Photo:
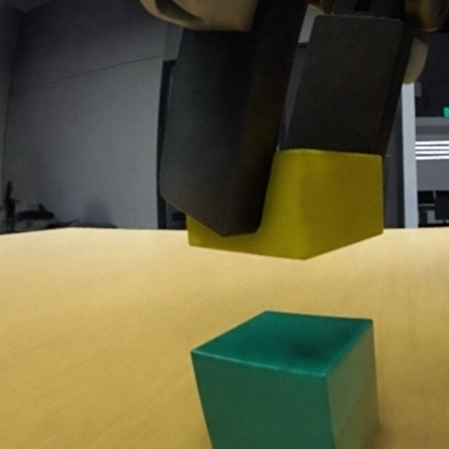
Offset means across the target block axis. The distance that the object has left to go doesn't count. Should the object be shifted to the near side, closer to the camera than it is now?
No

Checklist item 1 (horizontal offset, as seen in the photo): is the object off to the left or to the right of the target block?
Right

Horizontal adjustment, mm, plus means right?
-1.5 mm

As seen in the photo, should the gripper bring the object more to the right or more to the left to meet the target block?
It should bring it more to the left.

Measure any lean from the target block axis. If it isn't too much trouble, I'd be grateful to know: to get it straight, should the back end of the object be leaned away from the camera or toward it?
Away

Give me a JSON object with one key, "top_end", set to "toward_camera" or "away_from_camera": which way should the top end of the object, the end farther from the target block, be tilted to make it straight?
{"top_end": "away_from_camera"}
